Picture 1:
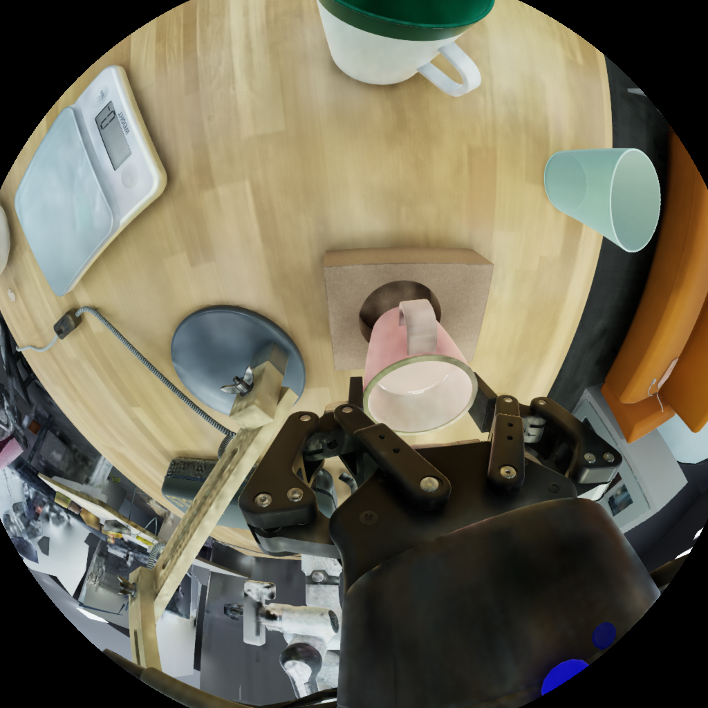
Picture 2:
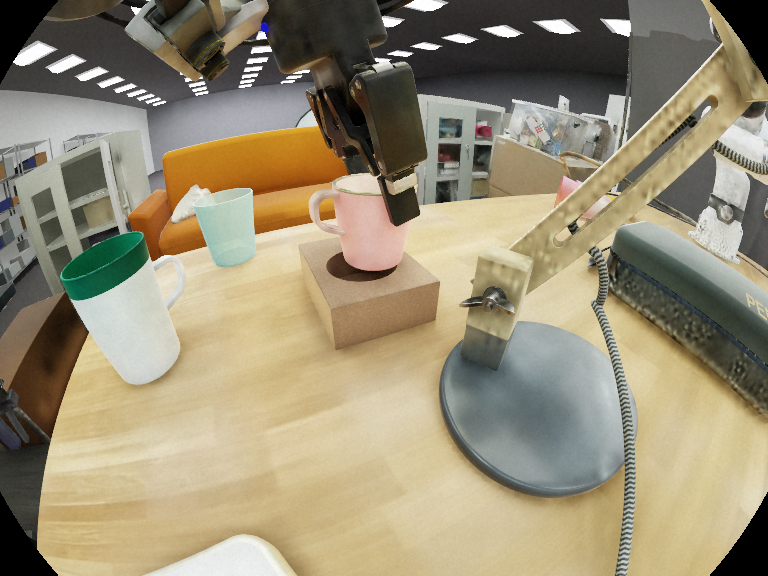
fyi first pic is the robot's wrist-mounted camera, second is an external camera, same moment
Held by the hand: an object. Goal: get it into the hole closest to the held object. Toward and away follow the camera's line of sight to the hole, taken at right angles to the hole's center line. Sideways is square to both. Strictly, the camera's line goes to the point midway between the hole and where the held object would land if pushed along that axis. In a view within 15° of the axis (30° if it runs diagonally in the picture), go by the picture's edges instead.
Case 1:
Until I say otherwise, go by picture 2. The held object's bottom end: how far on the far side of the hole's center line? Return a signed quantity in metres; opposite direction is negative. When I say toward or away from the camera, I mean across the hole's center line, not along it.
+0.007
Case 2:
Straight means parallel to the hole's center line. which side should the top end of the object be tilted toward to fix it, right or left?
left
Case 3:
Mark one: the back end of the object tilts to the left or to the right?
right
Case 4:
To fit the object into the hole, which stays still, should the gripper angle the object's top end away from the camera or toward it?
Angle the top end 2.1 degrees away from the camera.
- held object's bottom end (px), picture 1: [405, 334]
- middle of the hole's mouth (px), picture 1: [400, 319]
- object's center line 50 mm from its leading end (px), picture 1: [416, 381]
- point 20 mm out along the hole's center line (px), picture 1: [406, 334]
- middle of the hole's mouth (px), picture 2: [361, 263]
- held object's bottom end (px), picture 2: [372, 257]
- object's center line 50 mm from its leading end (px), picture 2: [374, 201]
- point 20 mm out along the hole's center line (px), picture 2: [361, 241]
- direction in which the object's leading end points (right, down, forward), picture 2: [-0.04, 0.83, 0.56]
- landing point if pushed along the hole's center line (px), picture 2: [372, 258]
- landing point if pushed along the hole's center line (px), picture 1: [404, 332]
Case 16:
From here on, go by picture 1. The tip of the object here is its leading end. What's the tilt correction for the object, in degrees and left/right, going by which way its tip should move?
2.9° left
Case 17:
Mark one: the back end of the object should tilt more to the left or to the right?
right
